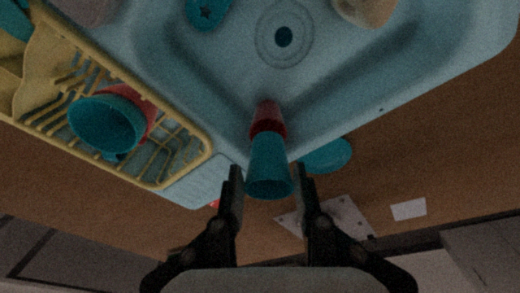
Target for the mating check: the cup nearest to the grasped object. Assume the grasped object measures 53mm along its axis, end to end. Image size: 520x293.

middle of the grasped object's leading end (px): (267, 141)
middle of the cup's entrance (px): (267, 134)
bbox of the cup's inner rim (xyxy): [249, 119, 285, 148]
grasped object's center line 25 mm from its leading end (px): (268, 162)
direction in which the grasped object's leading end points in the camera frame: [0.01, -0.78, 0.62]
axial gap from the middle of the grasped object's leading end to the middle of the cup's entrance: 14.6 mm
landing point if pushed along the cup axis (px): (267, 132)
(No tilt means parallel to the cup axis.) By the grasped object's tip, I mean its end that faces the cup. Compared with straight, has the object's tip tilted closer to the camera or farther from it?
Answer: Closer to the camera.
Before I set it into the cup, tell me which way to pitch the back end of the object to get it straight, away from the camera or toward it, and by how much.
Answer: Toward the camera by 10°
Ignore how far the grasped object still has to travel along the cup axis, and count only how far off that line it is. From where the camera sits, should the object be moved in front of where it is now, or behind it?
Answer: behind
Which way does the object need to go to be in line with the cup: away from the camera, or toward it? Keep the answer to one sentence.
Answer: It needs to go away from the camera.
